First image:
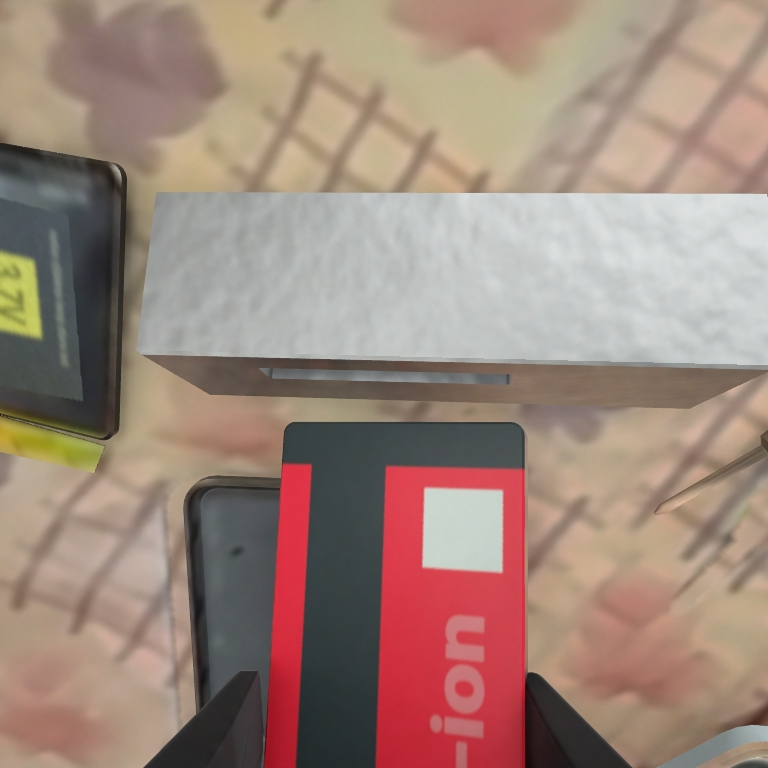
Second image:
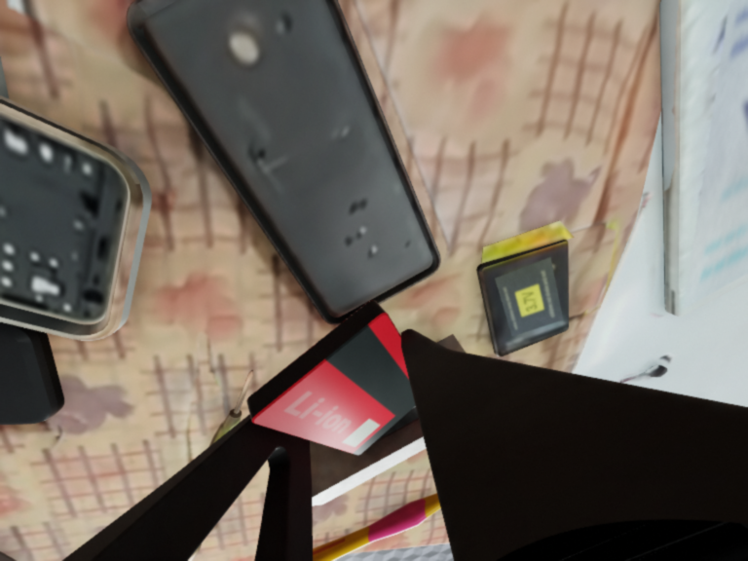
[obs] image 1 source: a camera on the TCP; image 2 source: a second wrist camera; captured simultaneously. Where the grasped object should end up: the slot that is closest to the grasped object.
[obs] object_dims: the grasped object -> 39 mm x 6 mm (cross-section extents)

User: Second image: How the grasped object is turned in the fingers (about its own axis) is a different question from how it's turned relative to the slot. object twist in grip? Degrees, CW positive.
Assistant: -17°
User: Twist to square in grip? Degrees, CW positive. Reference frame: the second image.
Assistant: +17°
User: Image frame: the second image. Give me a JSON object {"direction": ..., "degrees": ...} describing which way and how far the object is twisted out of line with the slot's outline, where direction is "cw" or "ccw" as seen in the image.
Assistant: {"direction": "ccw", "degrees": 12}
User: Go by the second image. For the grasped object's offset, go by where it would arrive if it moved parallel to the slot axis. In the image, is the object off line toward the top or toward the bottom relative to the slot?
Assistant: Toward the bottom
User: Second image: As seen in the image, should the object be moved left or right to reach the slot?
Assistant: Right
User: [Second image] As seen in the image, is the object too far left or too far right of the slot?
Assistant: Too far left
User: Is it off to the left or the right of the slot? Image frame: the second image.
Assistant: left
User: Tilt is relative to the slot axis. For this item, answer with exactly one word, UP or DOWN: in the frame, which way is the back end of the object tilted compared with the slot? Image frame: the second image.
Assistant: UP
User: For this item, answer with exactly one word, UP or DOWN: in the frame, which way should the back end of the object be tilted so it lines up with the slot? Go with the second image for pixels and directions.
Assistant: DOWN
